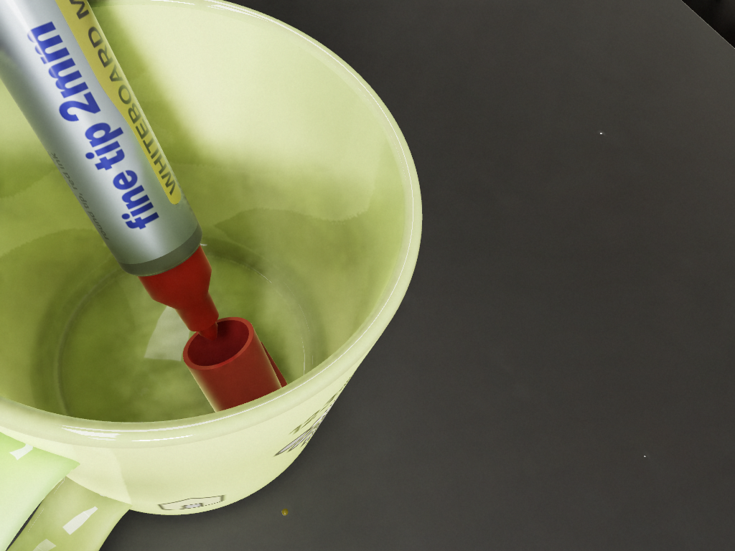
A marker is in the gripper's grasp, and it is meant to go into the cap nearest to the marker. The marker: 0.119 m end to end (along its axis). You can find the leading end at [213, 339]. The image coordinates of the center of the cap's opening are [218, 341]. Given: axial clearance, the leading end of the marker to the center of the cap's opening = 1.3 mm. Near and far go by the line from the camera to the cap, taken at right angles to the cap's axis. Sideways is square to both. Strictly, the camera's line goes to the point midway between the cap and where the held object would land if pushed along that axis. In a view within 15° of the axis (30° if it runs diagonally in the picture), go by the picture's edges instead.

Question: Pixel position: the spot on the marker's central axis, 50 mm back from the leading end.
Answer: [106, 149]
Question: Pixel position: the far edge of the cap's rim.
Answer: [209, 325]
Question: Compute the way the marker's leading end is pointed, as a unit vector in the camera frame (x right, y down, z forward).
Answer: [0.24, 0.76, 0.60]
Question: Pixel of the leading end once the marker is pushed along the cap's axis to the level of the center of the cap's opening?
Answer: [216, 342]
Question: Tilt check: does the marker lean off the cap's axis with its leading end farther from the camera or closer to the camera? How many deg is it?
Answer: Farther, 0.6°
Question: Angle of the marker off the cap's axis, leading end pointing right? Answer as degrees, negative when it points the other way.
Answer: 0.6
